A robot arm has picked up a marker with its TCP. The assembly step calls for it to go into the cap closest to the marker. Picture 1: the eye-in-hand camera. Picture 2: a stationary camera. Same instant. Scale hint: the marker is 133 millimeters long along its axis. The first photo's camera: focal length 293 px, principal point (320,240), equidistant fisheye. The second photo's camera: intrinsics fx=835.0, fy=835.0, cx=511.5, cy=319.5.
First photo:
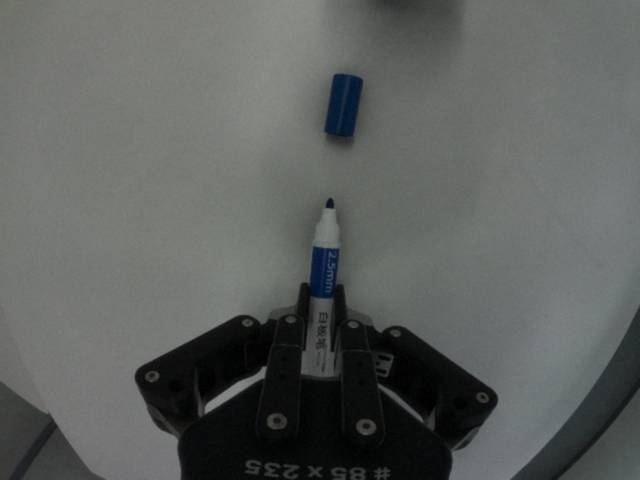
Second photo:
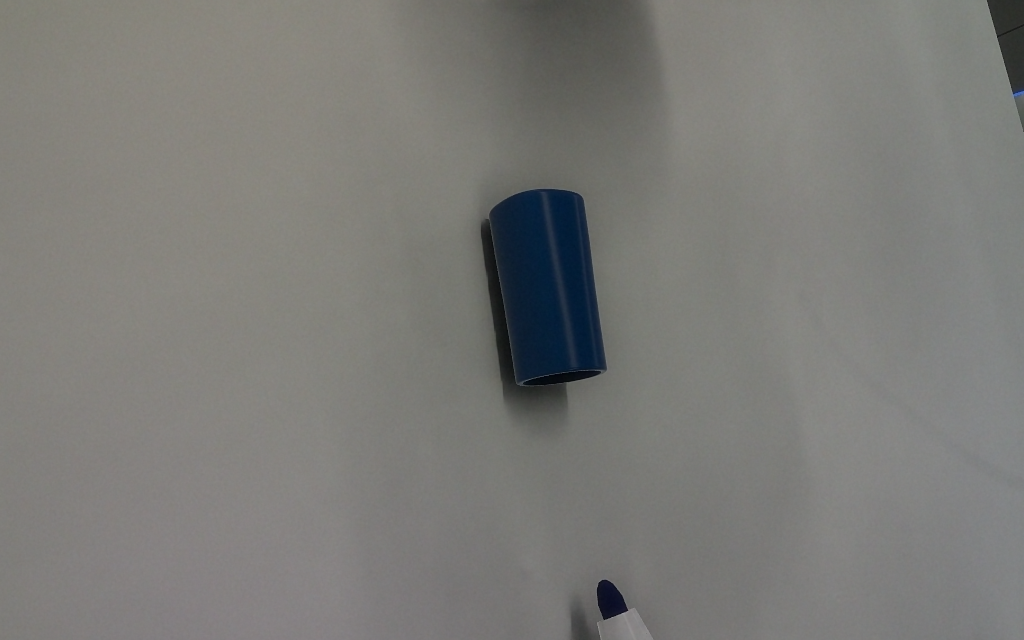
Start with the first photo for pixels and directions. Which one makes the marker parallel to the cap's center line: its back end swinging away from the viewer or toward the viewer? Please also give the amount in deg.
14.1° away
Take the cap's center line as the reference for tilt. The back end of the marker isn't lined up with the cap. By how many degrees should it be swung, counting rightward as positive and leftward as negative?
-4.9°
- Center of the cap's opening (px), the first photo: (338,135)
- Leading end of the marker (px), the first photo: (330,197)
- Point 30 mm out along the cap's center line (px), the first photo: (328,188)
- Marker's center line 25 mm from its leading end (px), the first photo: (326,243)
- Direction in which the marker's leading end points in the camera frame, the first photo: [0.09, -0.99, -0.07]
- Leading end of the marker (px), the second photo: (602,579)
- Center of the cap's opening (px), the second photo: (561,378)
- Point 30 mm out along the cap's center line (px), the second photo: (588,553)
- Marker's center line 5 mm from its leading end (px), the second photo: (613,609)
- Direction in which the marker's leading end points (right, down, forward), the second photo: [-0.35, -0.88, 0.32]
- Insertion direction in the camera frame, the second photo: [-0.14, -0.97, 0.20]
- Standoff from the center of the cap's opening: 3.46 cm
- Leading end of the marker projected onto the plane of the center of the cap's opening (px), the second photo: (571,377)
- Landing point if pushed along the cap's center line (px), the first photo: (341,135)
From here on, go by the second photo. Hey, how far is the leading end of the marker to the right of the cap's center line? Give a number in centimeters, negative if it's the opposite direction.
0.16
